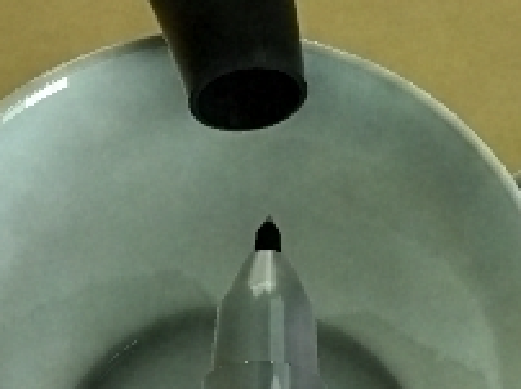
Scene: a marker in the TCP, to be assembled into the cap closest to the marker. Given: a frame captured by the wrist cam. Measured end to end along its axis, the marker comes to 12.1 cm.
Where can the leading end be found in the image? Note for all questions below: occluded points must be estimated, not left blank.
(269, 213)

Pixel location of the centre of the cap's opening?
(248, 99)

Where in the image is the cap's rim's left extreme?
(196, 106)

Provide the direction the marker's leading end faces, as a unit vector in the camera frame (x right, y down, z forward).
[-0.01, -0.94, 0.33]

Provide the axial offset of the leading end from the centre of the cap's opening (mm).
18.7

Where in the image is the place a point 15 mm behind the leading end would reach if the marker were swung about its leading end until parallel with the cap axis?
(287, 321)

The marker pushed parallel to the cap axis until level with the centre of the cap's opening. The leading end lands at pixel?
(248, 87)

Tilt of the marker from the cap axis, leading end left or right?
Right

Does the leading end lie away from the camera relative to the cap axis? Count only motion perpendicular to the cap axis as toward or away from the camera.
No

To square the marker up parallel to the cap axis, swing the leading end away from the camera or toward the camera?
Toward

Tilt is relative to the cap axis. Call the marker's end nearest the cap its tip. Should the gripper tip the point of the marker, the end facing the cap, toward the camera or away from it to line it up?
Toward the camera
